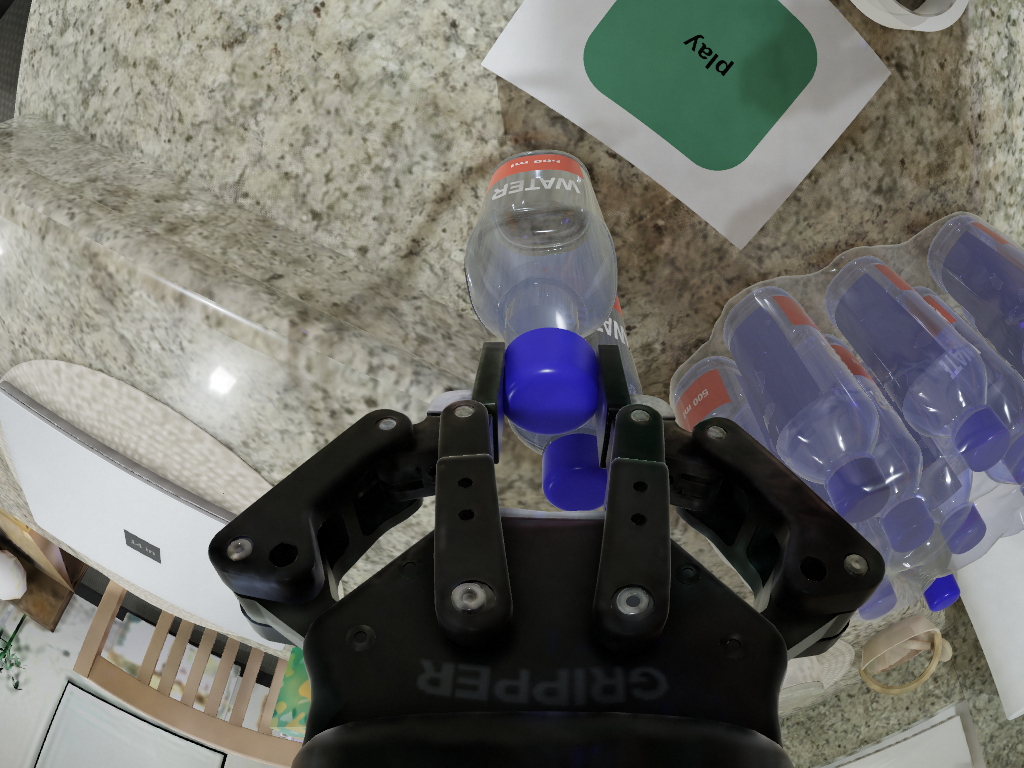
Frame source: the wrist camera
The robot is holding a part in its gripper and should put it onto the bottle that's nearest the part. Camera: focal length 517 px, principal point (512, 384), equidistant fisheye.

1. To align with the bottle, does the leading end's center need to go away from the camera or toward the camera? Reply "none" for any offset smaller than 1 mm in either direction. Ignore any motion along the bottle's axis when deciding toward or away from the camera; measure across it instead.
toward
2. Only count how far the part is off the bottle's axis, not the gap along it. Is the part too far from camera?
Yes
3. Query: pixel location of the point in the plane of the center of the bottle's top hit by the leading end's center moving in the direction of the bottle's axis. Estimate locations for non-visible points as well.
(549, 353)
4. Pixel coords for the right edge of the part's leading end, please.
(596, 364)
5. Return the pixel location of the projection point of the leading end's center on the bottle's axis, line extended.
(541, 349)
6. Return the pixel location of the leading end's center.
(549, 364)
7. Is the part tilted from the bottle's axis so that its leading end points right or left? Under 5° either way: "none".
none
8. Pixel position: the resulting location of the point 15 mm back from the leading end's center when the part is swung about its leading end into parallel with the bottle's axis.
(550, 392)
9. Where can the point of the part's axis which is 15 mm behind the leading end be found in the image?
(549, 396)
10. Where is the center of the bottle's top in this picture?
(541, 338)
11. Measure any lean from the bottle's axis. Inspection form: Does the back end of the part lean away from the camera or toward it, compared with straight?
The back end leans 6° away from the camera.
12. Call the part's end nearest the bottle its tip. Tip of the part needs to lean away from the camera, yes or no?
Yes
